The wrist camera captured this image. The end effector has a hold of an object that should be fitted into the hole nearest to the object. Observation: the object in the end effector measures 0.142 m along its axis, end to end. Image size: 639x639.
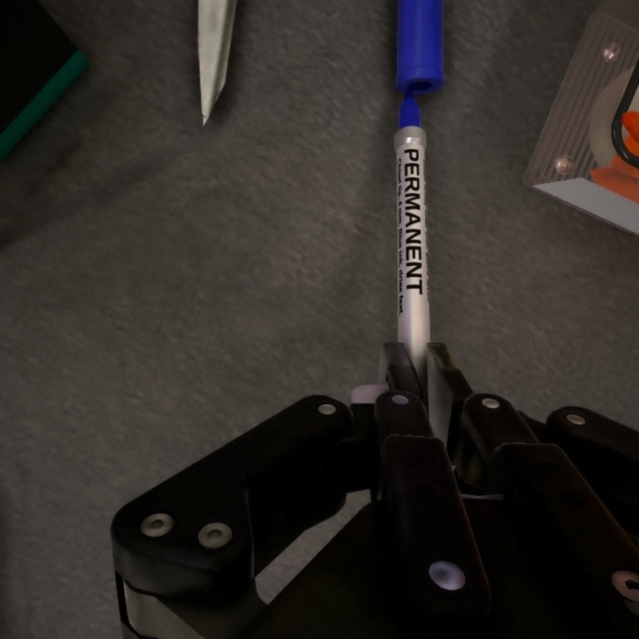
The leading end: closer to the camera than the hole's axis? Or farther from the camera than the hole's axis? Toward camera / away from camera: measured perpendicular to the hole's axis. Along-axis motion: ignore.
Closer
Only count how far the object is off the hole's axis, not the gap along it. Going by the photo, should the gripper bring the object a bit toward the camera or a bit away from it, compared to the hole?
A bit away from the camera, 4.0 mm.
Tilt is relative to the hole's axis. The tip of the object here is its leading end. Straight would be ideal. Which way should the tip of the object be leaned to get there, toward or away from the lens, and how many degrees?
Toward the lens, 24°
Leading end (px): [408, 89]
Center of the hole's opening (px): [419, 86]
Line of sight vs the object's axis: 47°
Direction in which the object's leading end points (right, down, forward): [0.04, -0.95, 0.32]
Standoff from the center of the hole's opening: 2.1 mm
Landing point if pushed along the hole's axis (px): [408, 83]
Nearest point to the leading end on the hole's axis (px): [419, 91]
